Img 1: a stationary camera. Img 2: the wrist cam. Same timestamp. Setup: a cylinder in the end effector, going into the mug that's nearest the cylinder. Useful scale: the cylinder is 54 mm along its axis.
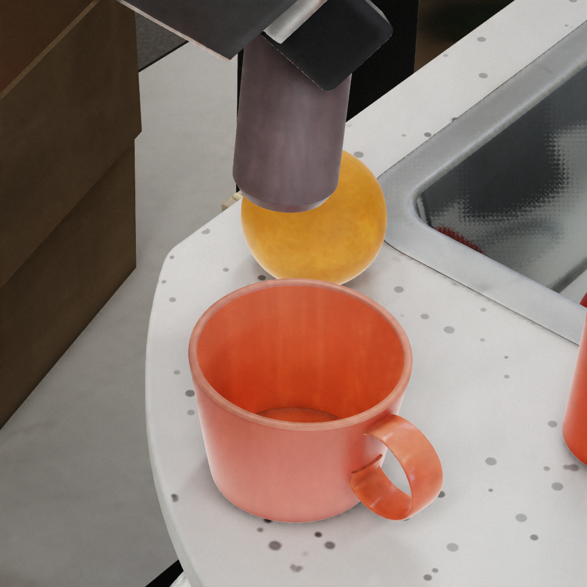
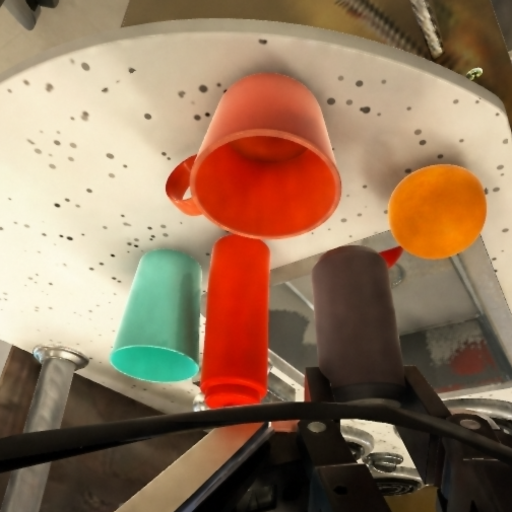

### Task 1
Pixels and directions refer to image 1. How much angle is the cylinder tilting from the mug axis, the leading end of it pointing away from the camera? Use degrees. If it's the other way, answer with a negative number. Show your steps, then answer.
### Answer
If it were straight, the cylinder would be seen about 52° from end-on
It's seen about 58° from end-on
Its back end leans 58 - 52 = 6° away from the camera, so its leading end points toward the camera
Answer: -6
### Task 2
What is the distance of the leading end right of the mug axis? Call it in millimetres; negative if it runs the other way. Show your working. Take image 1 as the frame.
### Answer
Leading end at (284, 189), mug at (301, 351)
Gap along the axis ≈ 28.2 mm
Pushed straight in, it lands at (280, 272)
Its miss has a component of 23.9 px left
Scale that way ≈ 3.82 px/mm
Offset = 23.9 / 3.82 = 6.3 mm
Answer: -6.3
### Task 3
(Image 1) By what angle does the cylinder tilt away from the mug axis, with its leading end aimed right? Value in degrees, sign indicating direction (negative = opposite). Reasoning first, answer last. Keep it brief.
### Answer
Leading end at (284, 189)
30 mm back along its center line: (295, 88)
If it were straight, that would be at (287, 94)
The difference has a component of 7.0 px right
At about 3.98 px/mm, that's 7.0 / 3.98 = 1.8 mm
Its back end leans asin(1.8 / 30) = 3° that way, so its leading end points left
Answer: -3
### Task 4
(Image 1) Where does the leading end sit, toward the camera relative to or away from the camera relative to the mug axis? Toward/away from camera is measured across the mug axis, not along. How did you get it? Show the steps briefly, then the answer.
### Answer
Image 1: leading end at (284, 189), mug at (301, 351)
Image 2: leading end at (347, 262), mug at (265, 192)
Let g be the gap along the axis, d the offset away from image 1's camera, and s the offset to the right in image 1
s ≈ -6.3 mm
In image 1 it looks 41.7 mm out along the axis: 0.75 g + 0.67 d = 41.7
In image 2 it looks 31.6 mm across the axis (right is positive): 0.95 d - 0.3 s = 31.6
Solving: g = 27.7 mm, d = 31.3 mm
Answer: away
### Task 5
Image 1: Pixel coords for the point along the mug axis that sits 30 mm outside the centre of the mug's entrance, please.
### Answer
(305, 261)
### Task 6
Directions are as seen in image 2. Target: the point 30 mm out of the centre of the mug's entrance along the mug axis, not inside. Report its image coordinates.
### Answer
(261, 254)
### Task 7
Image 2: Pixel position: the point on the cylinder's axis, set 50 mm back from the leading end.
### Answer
(363, 395)
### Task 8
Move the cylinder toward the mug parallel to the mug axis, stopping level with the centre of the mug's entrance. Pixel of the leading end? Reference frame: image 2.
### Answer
(345, 204)
